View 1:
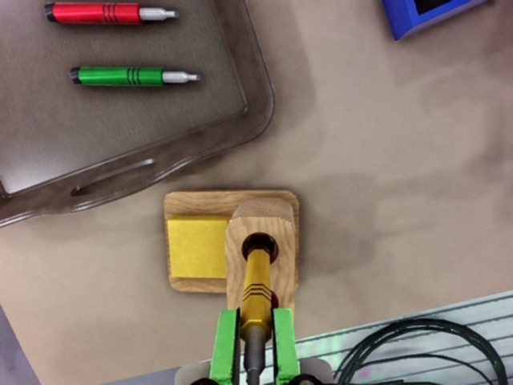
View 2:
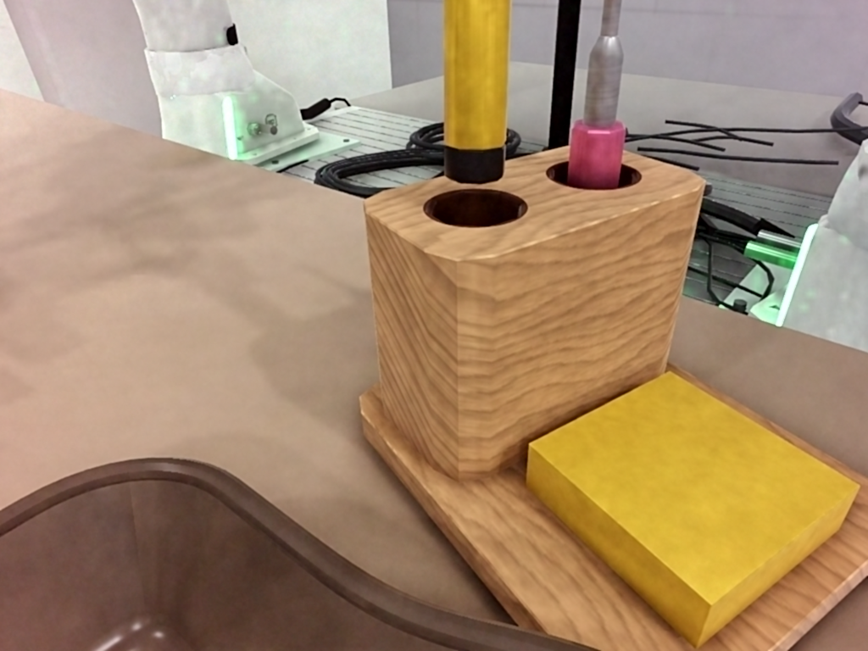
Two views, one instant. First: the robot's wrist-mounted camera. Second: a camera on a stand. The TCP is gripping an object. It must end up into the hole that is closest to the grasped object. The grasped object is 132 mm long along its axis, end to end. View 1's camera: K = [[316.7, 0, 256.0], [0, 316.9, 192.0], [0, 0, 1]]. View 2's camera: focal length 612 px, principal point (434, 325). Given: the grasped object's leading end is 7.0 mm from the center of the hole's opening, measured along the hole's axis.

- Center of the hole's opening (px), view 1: (259, 249)
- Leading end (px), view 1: (259, 253)
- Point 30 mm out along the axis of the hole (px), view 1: (255, 269)
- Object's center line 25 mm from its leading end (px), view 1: (258, 273)
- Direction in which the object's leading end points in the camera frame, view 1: [0.03, -0.25, 0.97]
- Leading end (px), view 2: (474, 177)
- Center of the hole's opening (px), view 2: (475, 206)
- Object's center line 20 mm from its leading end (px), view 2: (476, 83)
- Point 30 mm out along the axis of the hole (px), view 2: (476, 69)
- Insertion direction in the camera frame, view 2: [0.03, 0.84, 0.54]
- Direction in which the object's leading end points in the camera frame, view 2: [0.01, 0.88, 0.47]
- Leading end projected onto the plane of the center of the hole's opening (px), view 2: (474, 207)
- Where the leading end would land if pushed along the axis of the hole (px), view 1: (260, 249)
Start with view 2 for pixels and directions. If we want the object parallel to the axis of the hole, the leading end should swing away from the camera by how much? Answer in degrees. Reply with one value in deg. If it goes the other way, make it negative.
4.8
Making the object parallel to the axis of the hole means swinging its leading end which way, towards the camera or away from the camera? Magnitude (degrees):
4.8 degrees away
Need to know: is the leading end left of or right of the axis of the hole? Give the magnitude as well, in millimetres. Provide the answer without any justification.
0.2 mm left
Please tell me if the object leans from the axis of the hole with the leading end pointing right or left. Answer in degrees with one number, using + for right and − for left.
-0.8
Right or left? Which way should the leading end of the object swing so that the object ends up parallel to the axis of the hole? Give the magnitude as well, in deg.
0.8 degrees right
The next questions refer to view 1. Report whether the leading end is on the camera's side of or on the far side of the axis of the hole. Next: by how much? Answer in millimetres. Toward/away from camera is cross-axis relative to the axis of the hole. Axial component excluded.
0.2 mm to the camera's side
